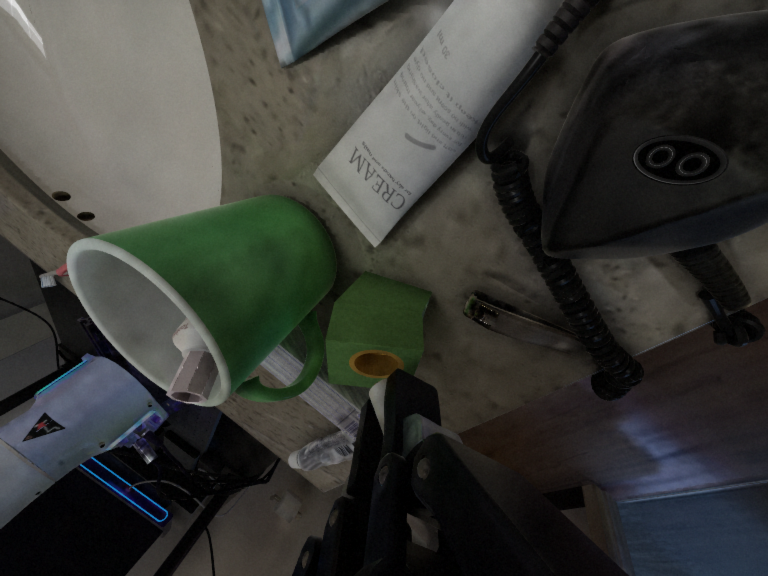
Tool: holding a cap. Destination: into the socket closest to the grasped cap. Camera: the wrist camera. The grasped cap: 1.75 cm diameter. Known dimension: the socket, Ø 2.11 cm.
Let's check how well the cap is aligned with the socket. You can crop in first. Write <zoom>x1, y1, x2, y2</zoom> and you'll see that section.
<zoom>340, 300, 470, 430</zoom>
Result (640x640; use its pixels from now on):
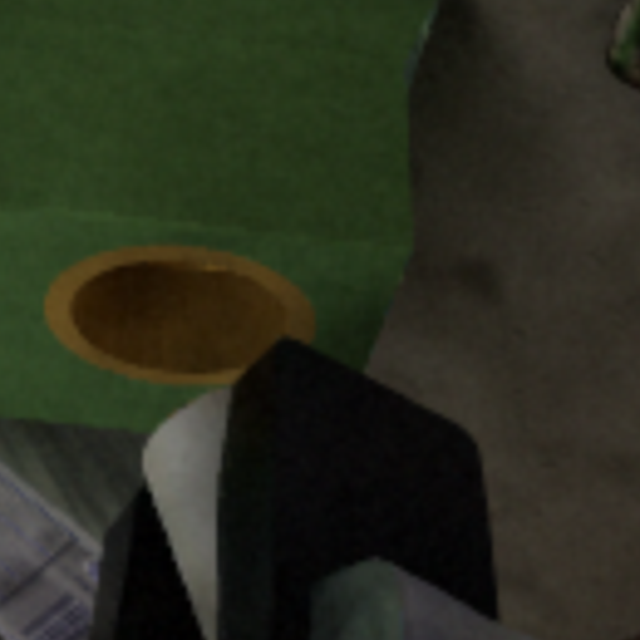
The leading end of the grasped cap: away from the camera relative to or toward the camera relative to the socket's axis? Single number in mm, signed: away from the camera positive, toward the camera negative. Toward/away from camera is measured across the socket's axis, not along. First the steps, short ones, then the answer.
Leading end at x=232, y=431, socket at x=179, y=320
Gap along the axis ≈ 9.7 mm
Pushed straight in, it lands at x=237, y=333
Its miss has a component of 9.2 px away from the camera
Scale that way ≈ 5.25 px/mm
Offset = 9.2 / 5.25 = 1.8 mm
Answer: 1.8
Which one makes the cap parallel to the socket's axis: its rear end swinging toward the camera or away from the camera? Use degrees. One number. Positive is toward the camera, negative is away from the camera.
-4
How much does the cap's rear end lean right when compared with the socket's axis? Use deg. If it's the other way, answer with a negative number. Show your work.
Leading end at x=232, y=431
10 mm back along its center line: x=266, y=535
If it were straight, that would be at x=226, y=543
The difference has a component of 40.2 px right
At about 11.67 px/mm, that's 40.2 / 11.67 = 3.4 mm
Its rear end leans asin(3.4 / 10) = 20° that way, so its leading end points left
Answer: 20
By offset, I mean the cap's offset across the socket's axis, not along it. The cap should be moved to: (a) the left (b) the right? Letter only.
a
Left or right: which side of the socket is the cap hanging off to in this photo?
right
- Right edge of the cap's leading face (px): x=322, y=408
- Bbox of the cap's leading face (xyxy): [140, 374, 321, 484]
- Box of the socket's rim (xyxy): [69, 260, 289, 373]
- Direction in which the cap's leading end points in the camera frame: [-0.29, -0.64, 0.71]
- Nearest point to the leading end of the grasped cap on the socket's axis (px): x=170, y=418
